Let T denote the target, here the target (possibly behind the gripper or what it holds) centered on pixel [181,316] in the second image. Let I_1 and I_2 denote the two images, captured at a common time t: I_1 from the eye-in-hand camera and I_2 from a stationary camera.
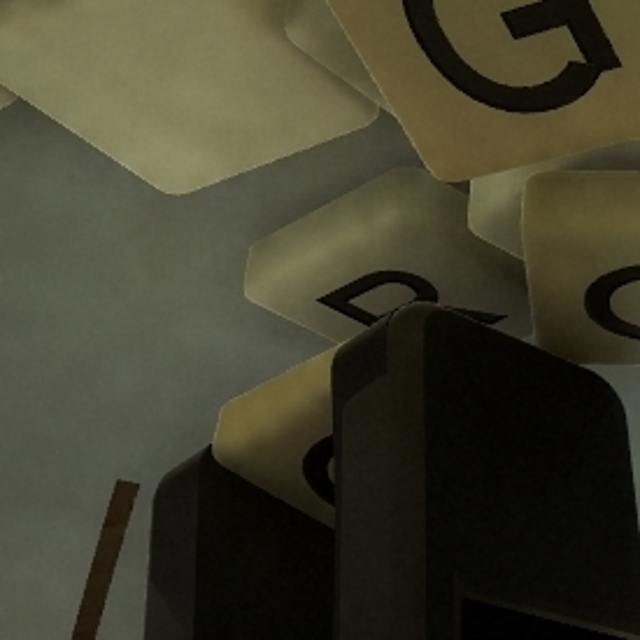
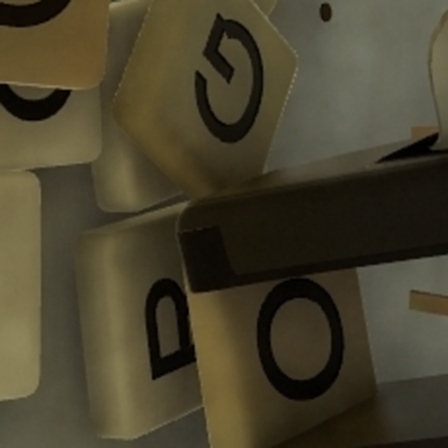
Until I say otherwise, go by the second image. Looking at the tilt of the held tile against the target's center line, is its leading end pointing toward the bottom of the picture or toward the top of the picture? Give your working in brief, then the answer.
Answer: Leading end at [266, 340]
10 mm back along its center line: [347, 331]
If it were straight, that would be at [360, 344]
The difference has a component of 11.9 px toward the top of the picture
At about 11.52 px/mm, that's 11.9 / 11.52 = 1.0 mm
Its back end leans asin(1.0 / 10) = 6° that way, so its leading end points toward the bottom of the picture
Final answer: down
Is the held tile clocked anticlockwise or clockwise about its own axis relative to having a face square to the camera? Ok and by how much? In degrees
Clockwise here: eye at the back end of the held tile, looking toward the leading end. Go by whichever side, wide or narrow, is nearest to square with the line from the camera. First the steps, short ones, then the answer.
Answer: Across its leading end, its midline runs from [249, 237] to [282, 443]
Square to the camera, that would run from [256, 237] to [275, 445]
So it's rolled about 5° anticlockwise
Final answer: anticlockwise, 5 degrees
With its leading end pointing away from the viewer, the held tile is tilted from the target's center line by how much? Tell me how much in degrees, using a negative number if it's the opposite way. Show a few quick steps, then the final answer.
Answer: If it were straight, the held tile would be seen about 56° from end-on
It's seen about 46° from end-on
Its back end leans 56 - 46 = 10° toward the viewer, so its leading end points away from the viewer
Final answer: 10
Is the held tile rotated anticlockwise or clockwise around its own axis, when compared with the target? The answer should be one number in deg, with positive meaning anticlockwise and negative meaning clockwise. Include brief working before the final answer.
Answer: Across its leading end, its midline runs from [249, 237] to [282, 443]
Matched to the target, that would run from [244, 239] to [287, 441]
So it's rolled about 4° clockwise
Final answer: -4
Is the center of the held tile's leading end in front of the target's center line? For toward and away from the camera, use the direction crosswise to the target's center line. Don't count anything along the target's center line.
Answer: no
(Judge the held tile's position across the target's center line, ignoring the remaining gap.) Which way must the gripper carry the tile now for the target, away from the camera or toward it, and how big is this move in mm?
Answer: Toward the camera, 2.2 mm.
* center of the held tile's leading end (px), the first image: [395, 425]
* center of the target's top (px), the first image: [411, 308]
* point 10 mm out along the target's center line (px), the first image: [397, 433]
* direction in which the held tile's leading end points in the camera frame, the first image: [0.06, -0.69, 0.72]
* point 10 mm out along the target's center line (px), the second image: [271, 319]
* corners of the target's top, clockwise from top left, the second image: [107, 234], [228, 197], [248, 390], [129, 445]
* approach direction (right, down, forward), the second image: [-0.84, 0.06, 0.54]
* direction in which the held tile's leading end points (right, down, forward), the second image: [-0.73, 0.19, 0.66]
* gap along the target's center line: 8.1 mm
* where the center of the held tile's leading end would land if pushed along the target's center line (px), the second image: [194, 337]
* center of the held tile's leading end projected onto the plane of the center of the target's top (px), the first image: [406, 327]
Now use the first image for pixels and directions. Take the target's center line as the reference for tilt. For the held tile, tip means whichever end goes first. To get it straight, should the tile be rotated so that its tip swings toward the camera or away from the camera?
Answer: Toward the camera
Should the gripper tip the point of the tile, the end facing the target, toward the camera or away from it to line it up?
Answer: Toward the camera
